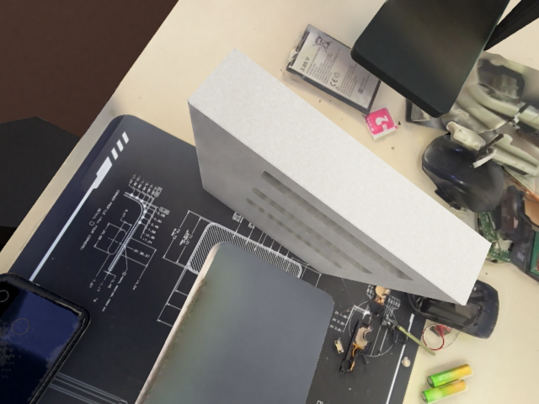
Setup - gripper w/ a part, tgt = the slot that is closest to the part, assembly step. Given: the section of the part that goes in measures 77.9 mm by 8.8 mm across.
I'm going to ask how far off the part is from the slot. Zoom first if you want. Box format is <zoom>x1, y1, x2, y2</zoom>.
<zoom>110, 94, 420, 404</zoom>
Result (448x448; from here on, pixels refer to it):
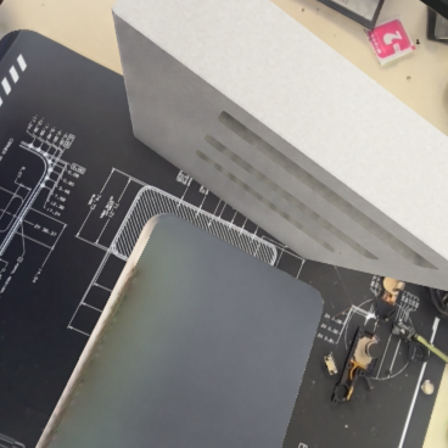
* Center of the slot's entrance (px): (290, 199)
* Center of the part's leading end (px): (247, 253)
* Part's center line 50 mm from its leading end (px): (190, 398)
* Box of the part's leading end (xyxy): [162, 209, 322, 291]
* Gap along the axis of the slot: 26.0 mm
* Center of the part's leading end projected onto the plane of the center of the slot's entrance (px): (284, 196)
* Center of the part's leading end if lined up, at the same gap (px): (253, 257)
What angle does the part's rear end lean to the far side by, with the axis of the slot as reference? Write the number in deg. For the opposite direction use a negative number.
-4
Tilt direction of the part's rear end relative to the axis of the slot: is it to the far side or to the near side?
Near side
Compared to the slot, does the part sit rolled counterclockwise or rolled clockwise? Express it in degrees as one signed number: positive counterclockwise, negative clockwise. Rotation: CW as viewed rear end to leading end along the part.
-15
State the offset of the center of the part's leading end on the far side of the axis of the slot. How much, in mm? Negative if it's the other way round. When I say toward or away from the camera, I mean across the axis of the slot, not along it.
1.7
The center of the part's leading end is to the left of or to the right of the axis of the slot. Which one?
Left
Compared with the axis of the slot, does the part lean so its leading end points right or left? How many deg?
Left, 11 degrees
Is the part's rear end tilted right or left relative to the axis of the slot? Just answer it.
Right
